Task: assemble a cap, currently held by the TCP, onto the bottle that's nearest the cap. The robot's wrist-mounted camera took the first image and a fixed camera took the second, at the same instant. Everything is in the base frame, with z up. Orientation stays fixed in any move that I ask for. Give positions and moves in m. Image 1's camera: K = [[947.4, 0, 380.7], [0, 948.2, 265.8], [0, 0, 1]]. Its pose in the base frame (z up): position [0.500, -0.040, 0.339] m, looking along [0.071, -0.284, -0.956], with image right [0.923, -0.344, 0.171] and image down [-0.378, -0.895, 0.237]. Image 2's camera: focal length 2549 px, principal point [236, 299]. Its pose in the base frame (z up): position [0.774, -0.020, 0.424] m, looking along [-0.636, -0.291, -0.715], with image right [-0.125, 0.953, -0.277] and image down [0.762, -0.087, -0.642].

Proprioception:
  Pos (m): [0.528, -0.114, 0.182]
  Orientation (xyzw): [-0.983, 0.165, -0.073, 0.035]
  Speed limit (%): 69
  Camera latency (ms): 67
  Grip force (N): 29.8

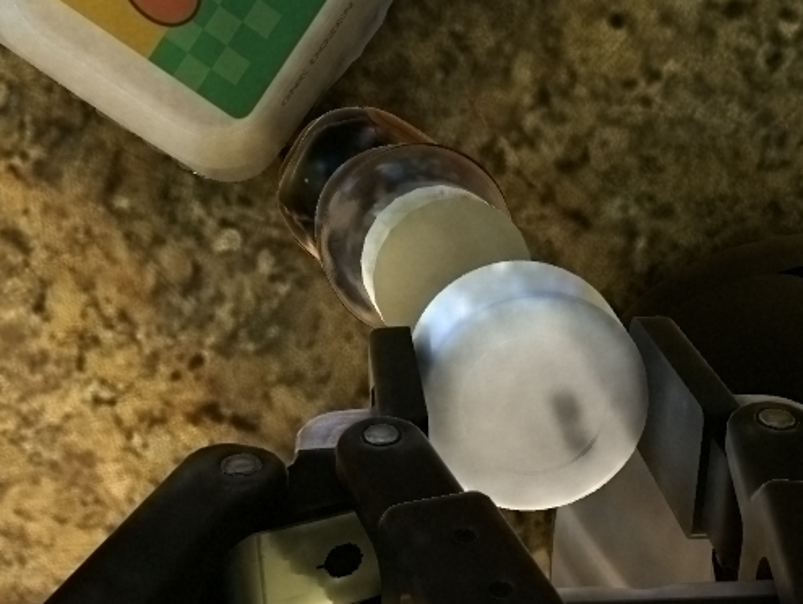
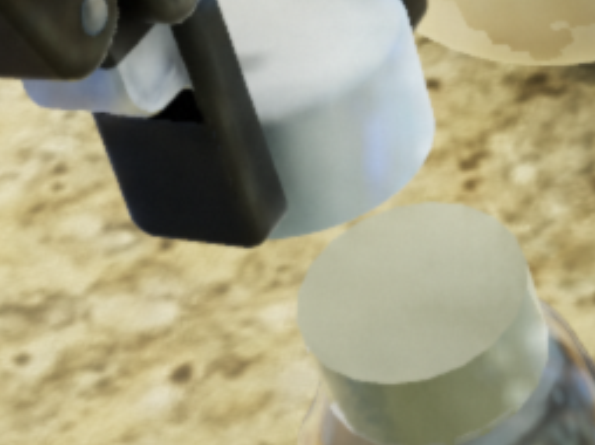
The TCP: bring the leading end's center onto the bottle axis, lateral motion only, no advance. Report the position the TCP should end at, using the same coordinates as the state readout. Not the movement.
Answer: [0.527, -0.104, 0.182]
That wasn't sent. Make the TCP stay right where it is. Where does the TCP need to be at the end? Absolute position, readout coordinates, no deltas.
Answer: [0.528, -0.114, 0.182]
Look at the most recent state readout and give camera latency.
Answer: 67 ms
